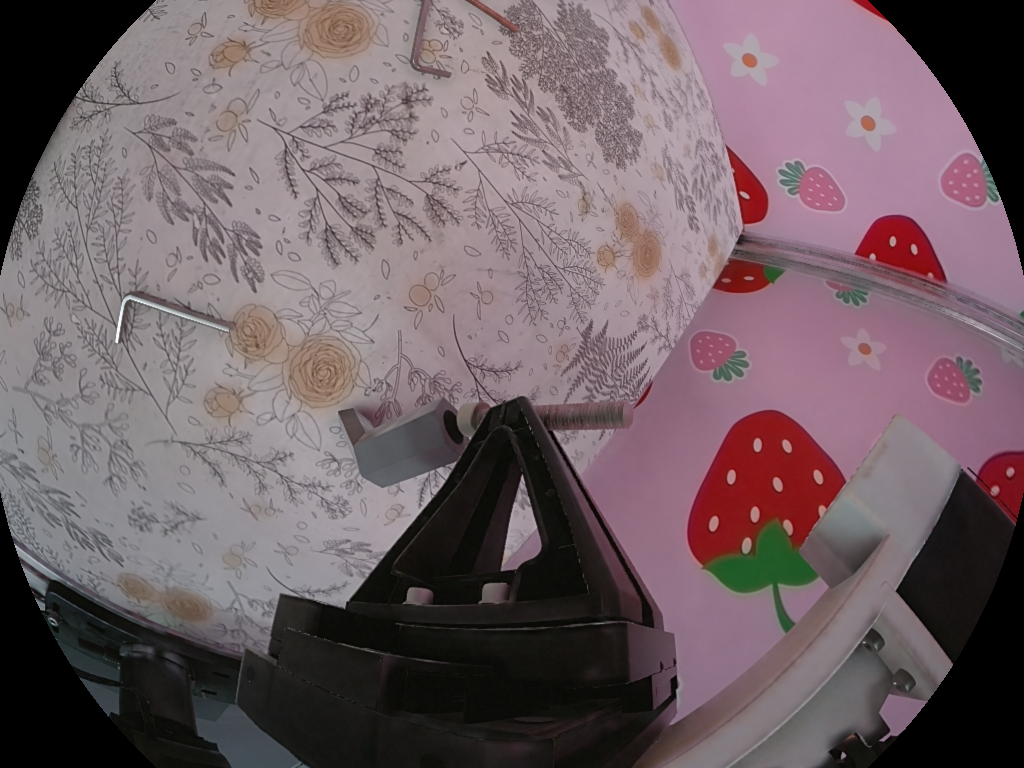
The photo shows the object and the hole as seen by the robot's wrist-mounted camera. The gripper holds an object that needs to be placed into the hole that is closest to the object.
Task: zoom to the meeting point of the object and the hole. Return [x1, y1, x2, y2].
[360, 300, 580, 520]
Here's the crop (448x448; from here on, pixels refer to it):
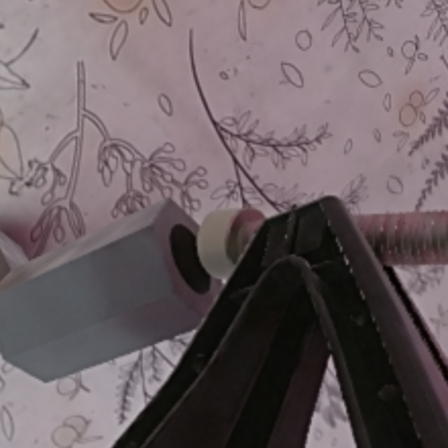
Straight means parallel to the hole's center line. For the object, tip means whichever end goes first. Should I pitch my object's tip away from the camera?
No.
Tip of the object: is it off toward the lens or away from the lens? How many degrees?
Away from the lens, 24.6°
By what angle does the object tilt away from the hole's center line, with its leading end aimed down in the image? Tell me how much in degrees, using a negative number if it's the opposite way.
-15.4
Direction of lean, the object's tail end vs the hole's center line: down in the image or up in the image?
Down
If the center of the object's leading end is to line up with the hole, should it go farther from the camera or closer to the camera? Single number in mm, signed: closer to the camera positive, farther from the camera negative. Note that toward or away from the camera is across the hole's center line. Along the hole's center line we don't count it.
-9
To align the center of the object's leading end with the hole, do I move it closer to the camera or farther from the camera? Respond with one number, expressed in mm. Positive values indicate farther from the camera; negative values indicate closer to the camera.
9
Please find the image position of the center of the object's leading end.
(219, 243)
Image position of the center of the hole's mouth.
(191, 258)
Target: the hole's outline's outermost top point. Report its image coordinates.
(176, 223)
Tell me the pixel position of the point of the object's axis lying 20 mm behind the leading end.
(304, 241)
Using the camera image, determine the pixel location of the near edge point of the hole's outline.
(175, 265)
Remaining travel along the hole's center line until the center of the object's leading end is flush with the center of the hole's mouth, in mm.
11 mm
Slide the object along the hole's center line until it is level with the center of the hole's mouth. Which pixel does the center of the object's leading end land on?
(172, 263)
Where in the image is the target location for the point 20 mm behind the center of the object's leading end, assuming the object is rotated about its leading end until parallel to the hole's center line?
(316, 202)
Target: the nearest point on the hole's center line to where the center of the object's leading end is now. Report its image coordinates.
(236, 239)
